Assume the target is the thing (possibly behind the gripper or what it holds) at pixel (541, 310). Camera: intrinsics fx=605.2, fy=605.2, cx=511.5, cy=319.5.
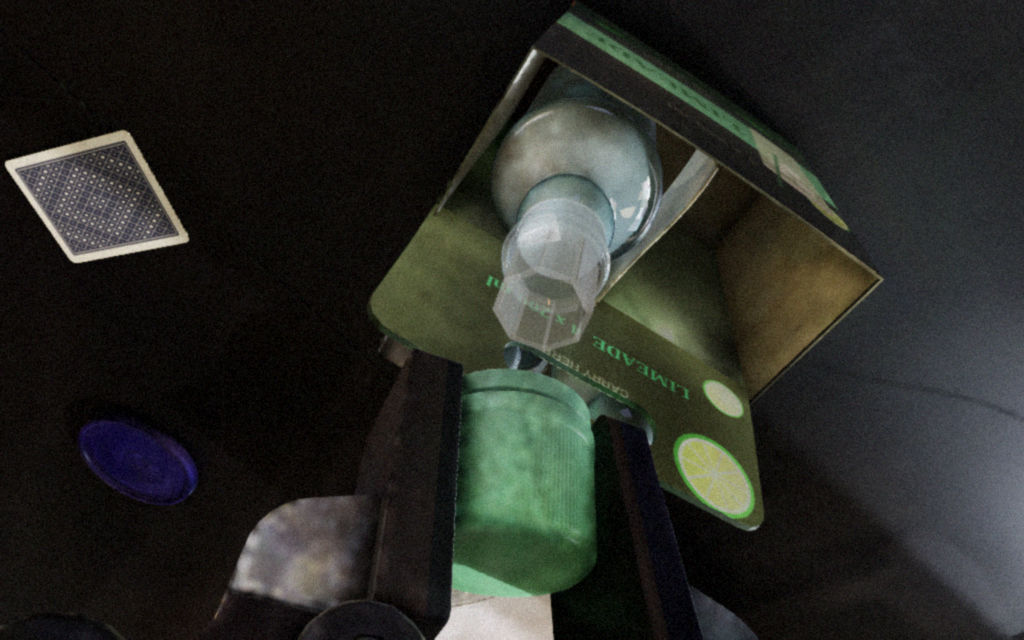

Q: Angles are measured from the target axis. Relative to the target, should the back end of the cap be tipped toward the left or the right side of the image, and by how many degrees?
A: Toward the left side, 10 degrees
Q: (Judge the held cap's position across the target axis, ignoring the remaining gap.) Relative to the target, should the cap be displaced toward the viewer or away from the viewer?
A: Away from the viewer
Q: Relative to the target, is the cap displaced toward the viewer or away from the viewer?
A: Toward the viewer
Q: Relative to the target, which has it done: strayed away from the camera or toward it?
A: toward
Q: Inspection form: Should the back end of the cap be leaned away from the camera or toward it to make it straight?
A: The back end should be leaned 10° toward the camera.
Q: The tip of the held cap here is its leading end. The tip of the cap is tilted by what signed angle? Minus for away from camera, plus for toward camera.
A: +10°
